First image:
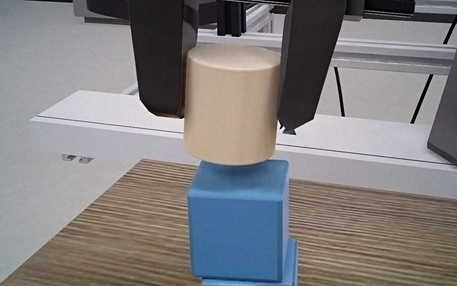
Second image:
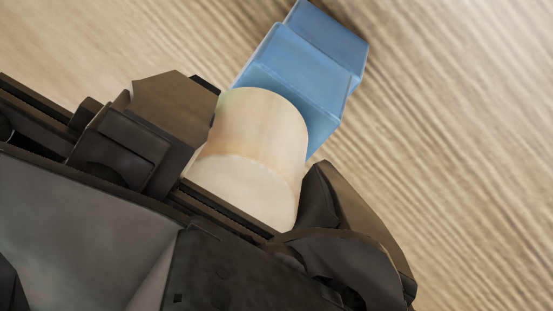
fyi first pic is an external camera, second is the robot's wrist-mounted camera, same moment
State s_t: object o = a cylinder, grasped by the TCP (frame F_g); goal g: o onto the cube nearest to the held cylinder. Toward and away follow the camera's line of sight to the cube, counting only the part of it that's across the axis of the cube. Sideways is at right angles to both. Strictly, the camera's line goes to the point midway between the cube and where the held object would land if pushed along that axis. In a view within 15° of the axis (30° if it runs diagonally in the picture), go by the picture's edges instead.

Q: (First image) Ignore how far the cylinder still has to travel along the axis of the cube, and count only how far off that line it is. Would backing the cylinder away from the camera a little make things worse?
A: Yes
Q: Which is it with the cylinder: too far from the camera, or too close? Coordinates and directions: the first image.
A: Too far from the camera, 1 mm.
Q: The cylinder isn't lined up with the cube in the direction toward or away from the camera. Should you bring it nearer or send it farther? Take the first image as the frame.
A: Nearer
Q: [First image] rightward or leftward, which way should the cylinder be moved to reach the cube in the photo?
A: rightward
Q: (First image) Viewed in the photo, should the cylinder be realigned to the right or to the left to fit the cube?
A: Right
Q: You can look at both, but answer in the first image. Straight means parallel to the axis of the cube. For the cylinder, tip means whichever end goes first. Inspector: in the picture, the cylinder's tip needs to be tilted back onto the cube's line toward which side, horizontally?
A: Right
